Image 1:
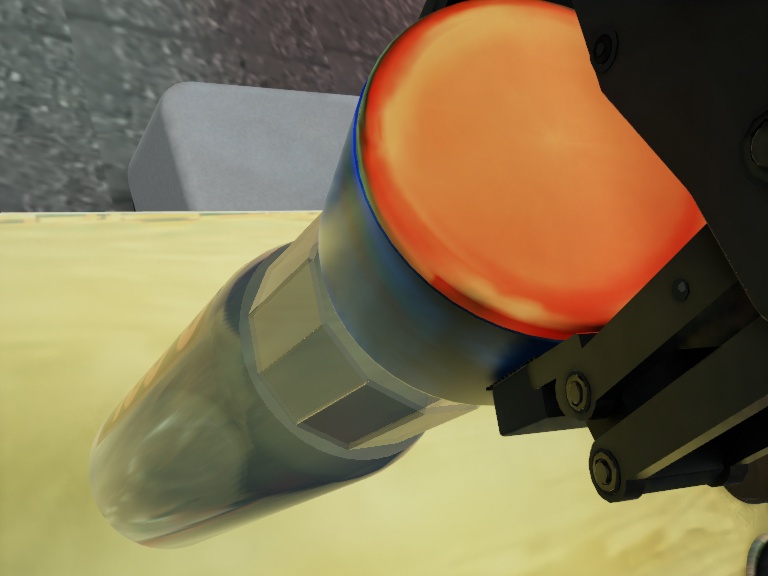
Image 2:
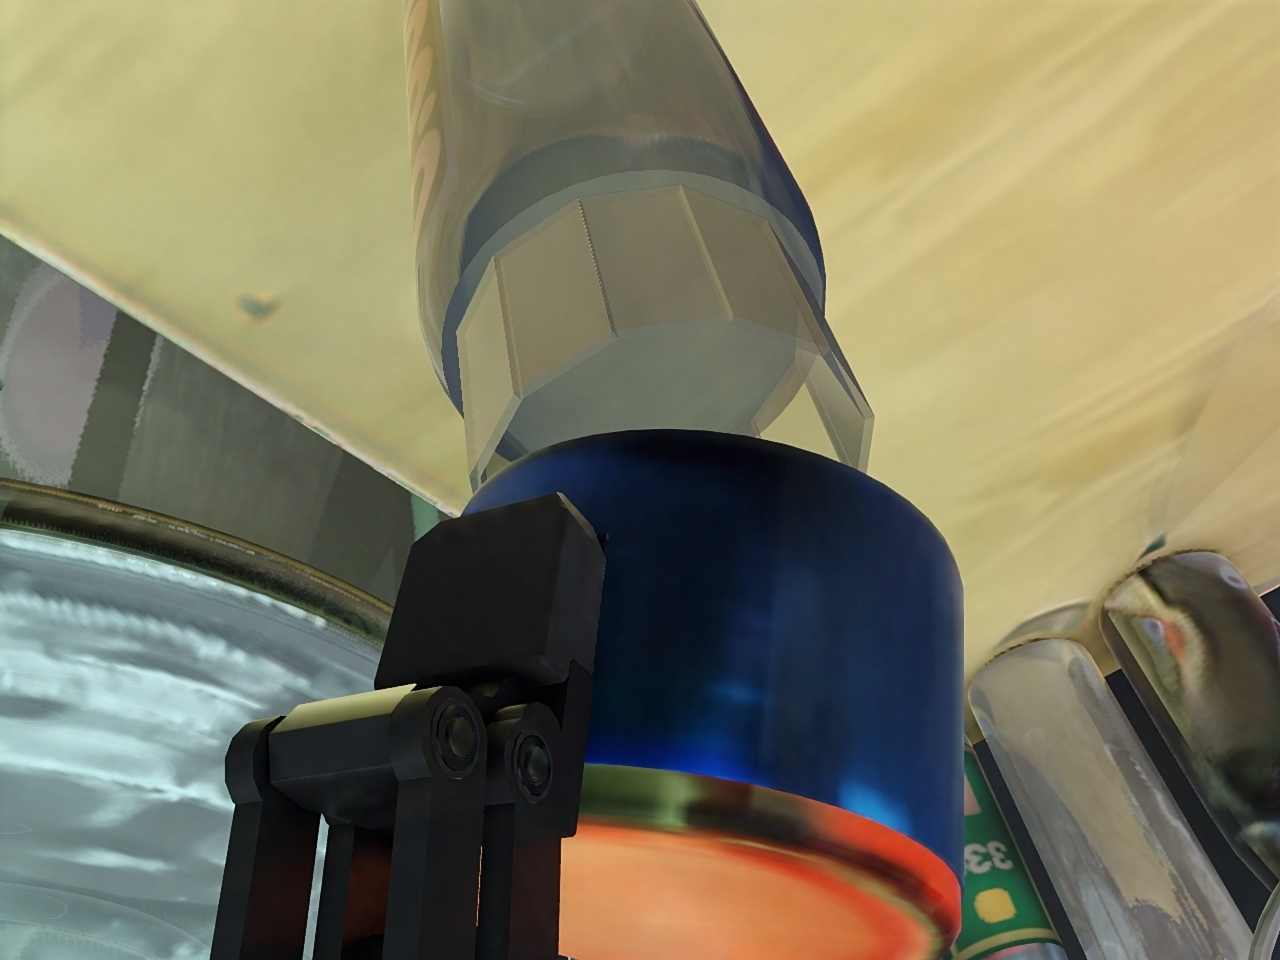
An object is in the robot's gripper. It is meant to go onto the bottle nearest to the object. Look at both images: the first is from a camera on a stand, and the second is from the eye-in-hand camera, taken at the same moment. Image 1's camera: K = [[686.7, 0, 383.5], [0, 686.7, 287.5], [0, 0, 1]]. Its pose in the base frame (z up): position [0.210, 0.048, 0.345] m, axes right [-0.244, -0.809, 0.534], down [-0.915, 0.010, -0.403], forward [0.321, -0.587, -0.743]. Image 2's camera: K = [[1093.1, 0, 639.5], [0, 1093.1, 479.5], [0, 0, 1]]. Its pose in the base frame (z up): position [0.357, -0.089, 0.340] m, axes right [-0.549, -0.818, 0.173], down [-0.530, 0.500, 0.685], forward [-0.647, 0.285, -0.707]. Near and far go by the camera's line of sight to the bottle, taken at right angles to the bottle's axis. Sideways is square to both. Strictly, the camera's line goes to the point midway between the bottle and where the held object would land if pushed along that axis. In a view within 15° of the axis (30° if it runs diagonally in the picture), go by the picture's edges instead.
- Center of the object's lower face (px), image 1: (469, 256)
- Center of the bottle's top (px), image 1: (421, 292)
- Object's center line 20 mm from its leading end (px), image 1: (505, 209)
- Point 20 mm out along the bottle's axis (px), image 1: (477, 253)
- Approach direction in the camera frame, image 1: [-0.53, 0.40, 0.74]
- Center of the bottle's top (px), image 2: (677, 484)
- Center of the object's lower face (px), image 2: (702, 582)
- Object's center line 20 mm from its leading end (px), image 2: (684, 731)
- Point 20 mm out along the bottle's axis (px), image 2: (708, 595)
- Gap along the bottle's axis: 18 mm
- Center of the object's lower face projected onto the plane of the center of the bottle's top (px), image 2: (674, 484)
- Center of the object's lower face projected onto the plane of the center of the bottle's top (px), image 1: (420, 291)

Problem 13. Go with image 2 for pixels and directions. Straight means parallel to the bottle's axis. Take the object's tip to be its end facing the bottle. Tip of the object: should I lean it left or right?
Left.

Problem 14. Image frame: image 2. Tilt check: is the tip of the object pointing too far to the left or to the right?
right

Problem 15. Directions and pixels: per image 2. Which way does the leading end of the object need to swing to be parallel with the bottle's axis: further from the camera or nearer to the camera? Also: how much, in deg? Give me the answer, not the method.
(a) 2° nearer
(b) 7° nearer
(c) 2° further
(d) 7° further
d

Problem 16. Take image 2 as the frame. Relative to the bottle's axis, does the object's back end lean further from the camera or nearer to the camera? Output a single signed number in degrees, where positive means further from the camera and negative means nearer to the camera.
7

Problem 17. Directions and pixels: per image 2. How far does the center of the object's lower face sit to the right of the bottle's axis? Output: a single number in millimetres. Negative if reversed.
0

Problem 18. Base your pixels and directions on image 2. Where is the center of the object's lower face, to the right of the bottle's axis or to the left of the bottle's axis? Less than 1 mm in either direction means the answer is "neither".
neither

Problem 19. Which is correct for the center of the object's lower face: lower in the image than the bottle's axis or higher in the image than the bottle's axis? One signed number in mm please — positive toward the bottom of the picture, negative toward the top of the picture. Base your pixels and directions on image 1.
0
